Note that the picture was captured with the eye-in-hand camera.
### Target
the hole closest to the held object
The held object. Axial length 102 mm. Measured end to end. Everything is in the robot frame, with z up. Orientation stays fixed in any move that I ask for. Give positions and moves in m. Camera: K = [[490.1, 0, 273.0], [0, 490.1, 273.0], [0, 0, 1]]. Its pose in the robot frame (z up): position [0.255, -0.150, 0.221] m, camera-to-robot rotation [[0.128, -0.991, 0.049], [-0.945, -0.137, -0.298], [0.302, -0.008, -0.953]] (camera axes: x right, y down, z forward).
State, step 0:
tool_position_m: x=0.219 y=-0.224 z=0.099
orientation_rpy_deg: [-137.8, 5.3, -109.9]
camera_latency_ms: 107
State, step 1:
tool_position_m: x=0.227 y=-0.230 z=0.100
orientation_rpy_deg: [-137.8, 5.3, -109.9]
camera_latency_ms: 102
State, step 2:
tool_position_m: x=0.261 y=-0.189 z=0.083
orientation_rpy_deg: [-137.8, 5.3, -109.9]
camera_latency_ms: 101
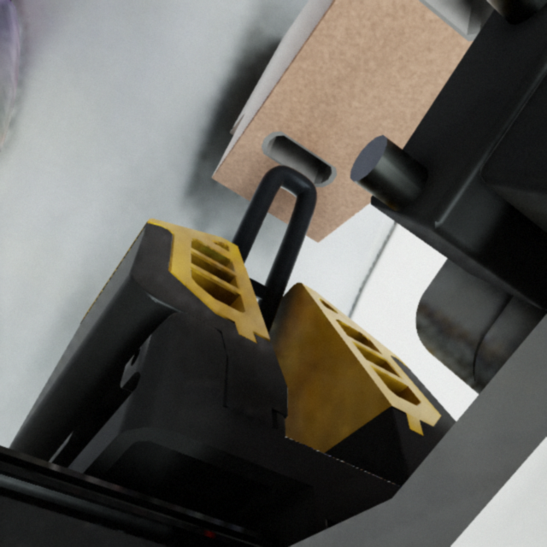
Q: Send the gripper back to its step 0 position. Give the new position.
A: x=0.219 y=-0.224 z=0.099
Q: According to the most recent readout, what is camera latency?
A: 101 ms
